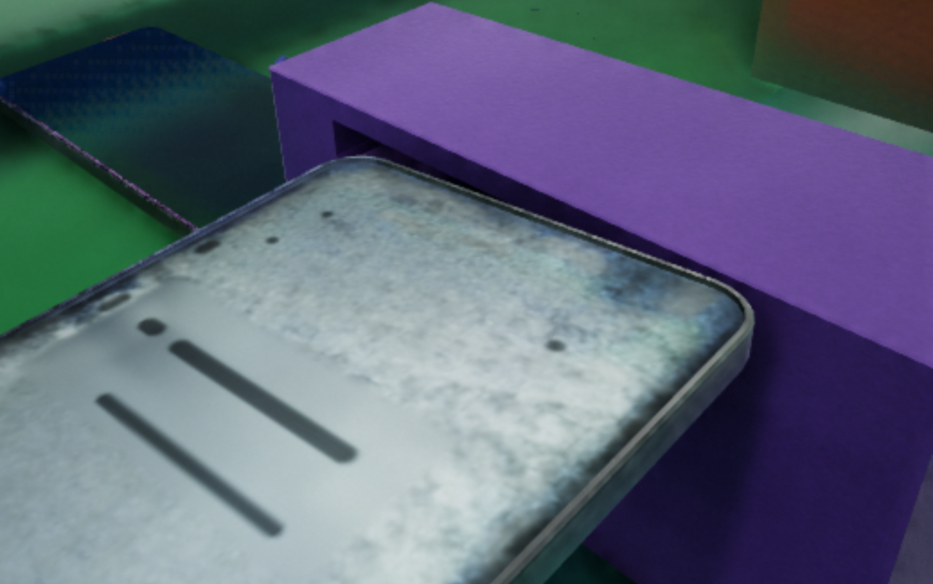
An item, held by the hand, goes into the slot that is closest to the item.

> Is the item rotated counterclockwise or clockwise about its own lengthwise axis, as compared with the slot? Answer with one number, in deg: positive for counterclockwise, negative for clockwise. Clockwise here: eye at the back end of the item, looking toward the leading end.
1.3
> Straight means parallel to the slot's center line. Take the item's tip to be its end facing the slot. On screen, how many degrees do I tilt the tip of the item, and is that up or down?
2.9°, down
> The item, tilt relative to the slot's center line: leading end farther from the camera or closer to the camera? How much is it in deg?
Farther, 5.0 degrees
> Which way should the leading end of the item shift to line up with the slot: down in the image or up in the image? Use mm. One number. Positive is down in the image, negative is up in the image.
-7
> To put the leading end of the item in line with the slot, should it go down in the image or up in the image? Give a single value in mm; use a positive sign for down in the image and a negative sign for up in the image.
-7
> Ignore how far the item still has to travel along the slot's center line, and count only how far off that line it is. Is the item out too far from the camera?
No
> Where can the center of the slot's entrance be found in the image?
[476, 212]
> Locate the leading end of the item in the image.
[531, 231]
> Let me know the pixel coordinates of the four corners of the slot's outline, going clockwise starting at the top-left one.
[332, 119], [674, 281], [668, 335], [337, 163]
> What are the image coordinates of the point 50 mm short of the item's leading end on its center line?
[292, 400]
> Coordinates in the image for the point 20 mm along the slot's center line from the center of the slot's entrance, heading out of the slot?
[391, 260]
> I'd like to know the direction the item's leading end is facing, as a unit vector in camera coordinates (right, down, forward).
[0.70, -0.43, 0.58]
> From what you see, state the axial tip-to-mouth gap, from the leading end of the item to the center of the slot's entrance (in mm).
7 mm
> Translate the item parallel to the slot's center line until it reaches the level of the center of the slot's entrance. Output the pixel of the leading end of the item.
[560, 213]
